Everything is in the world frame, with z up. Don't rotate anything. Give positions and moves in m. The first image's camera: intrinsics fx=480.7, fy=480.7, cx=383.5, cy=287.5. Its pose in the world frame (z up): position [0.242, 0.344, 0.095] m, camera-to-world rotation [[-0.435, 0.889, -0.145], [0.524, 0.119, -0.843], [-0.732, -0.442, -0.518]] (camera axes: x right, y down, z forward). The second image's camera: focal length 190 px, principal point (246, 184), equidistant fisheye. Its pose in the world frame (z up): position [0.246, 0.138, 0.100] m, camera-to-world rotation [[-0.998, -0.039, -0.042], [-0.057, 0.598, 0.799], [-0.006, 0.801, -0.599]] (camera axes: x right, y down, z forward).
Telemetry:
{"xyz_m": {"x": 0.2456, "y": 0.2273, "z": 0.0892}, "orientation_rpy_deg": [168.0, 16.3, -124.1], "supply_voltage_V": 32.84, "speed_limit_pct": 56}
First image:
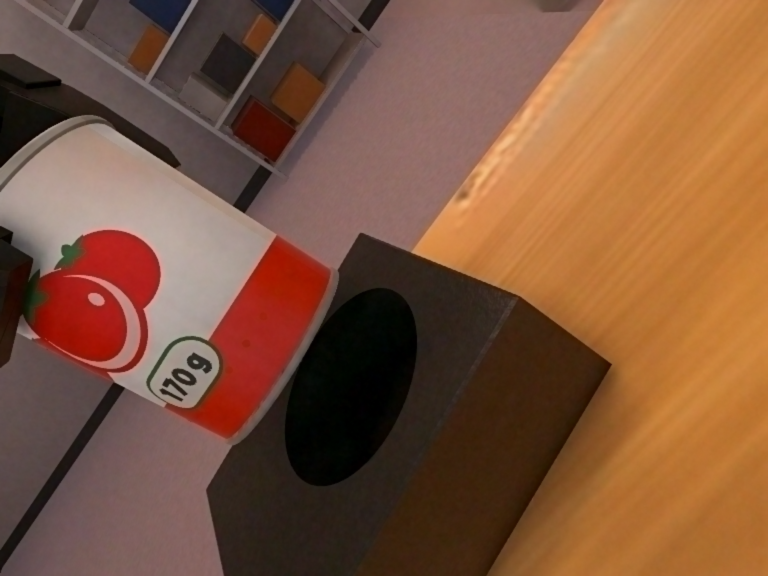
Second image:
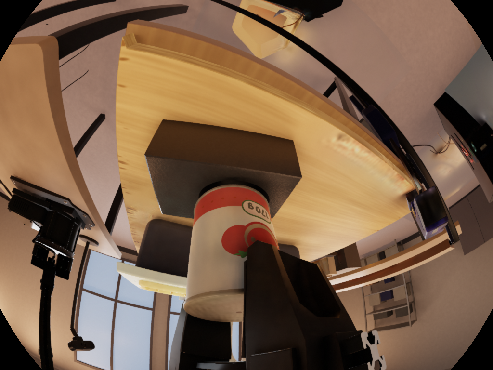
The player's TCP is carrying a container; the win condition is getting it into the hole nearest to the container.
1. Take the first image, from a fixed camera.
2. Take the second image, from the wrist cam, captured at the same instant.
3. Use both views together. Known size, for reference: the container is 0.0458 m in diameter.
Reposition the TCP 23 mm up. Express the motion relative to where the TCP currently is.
{"x": 0.0000, "y": 0.0000, "z": 0.0230}

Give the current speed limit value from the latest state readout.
56%
